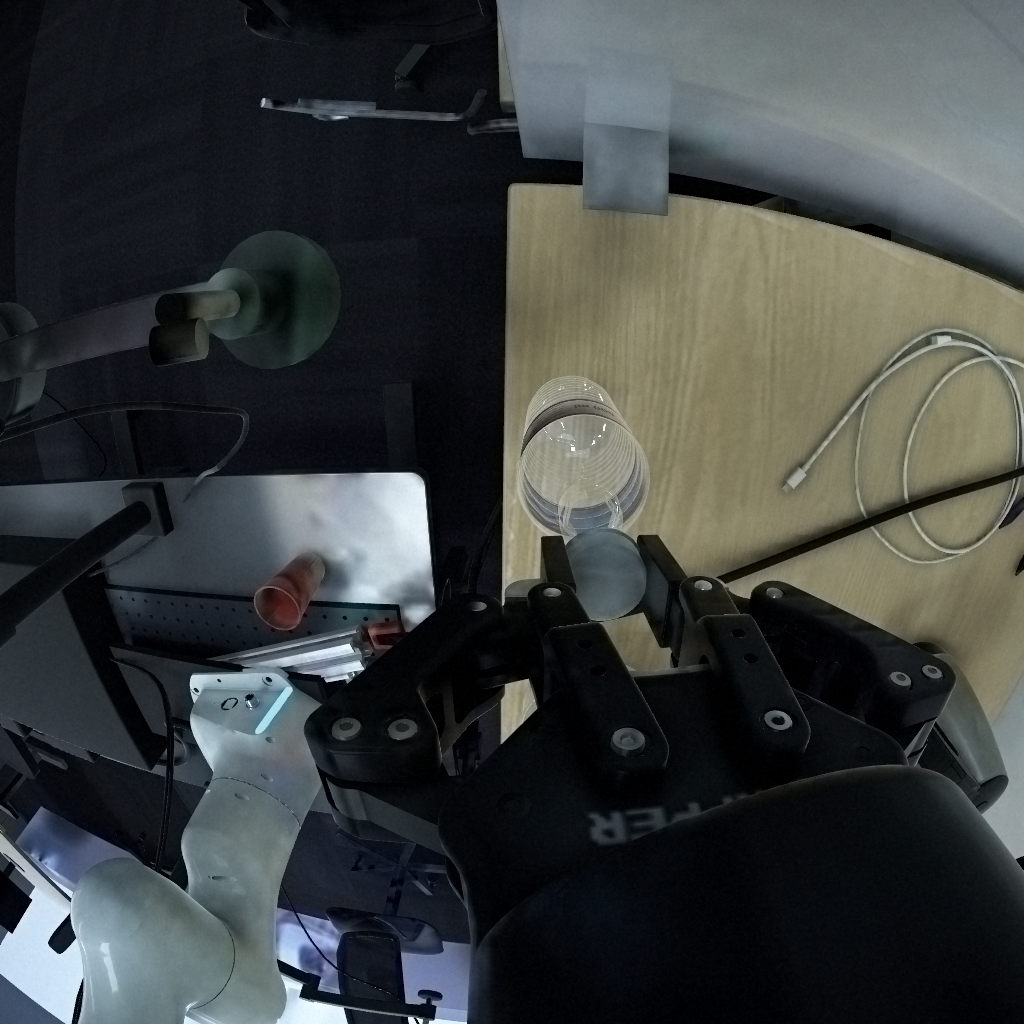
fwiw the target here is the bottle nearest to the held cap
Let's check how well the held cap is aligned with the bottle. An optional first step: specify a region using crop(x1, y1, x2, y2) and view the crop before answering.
crop(450, 440, 650, 640)
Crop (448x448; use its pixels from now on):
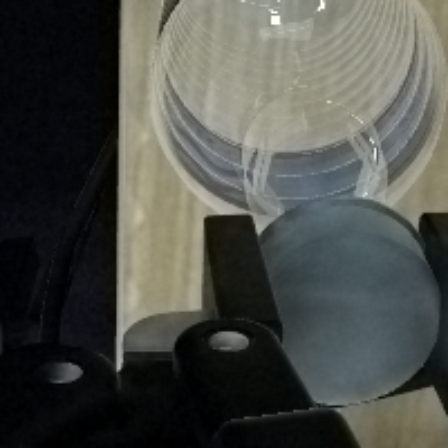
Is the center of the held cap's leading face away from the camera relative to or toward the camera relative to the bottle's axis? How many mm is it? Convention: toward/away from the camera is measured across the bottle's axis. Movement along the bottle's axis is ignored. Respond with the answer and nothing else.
0.3 mm away
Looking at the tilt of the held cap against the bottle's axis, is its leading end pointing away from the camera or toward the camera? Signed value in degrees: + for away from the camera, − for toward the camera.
+3
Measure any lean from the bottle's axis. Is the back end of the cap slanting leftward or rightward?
It slants rightward.
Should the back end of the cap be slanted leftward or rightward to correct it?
It should be slanted leftward.
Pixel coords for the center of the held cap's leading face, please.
[335, 287]
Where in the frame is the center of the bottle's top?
[316, 184]
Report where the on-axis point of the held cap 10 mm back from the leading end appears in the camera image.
[347, 318]
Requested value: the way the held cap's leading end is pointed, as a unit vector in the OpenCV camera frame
[-0.01, -0.34, 0.94]
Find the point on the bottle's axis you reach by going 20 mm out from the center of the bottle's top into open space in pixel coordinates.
[326, 236]
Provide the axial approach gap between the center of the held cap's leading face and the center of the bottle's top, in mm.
36.0
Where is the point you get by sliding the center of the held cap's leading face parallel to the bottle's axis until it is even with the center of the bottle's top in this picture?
[317, 185]
